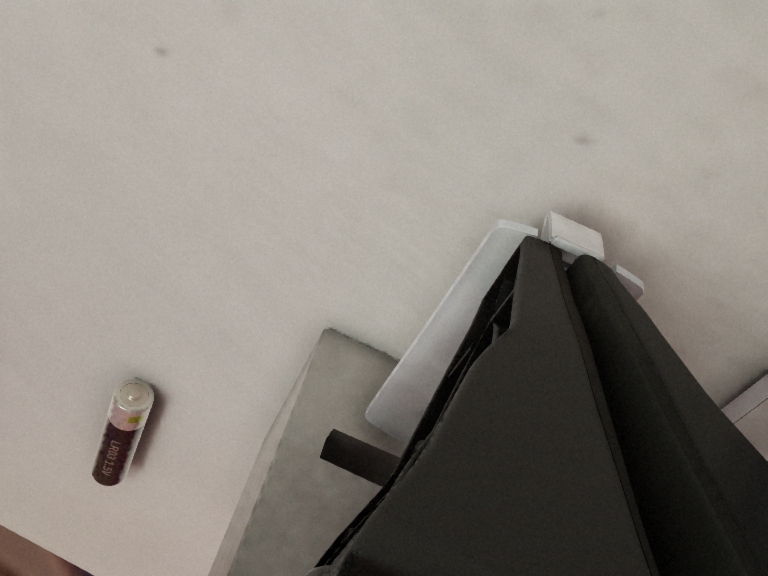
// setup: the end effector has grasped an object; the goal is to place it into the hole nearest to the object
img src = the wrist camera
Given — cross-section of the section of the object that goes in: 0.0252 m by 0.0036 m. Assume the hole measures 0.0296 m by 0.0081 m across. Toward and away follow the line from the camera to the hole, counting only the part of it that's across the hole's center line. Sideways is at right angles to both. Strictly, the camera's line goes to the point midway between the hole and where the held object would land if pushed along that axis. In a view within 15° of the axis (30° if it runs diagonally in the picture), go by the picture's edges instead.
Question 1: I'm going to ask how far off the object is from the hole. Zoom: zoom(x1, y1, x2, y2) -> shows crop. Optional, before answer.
zoom(210, 176, 610, 576)
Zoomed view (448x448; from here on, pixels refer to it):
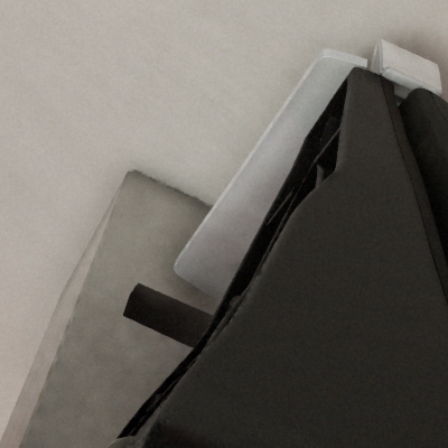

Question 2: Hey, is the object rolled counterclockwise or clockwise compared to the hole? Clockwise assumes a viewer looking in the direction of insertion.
Counterclockwise

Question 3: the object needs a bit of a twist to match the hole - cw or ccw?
cw

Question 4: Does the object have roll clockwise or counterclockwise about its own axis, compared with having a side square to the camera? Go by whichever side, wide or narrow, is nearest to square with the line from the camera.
Counterclockwise

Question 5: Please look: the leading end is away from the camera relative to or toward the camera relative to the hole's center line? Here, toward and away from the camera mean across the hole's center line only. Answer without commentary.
Away

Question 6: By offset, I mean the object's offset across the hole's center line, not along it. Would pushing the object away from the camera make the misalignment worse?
Yes

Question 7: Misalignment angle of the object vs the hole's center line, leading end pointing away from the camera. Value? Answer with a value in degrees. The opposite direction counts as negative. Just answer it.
3
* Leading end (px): (230, 298)
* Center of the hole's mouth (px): (203, 331)
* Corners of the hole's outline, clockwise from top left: (134, 281), (279, 344), (273, 382), (122, 317)
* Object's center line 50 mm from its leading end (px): (365, 135)
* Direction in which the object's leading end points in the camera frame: [-0.36, 0.61, 0.71]
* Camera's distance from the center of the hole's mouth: 15.5 cm
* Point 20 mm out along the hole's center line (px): (250, 273)
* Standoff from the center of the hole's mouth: 2.1 mm
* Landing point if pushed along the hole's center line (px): (225, 303)
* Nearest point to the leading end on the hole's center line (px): (207, 326)
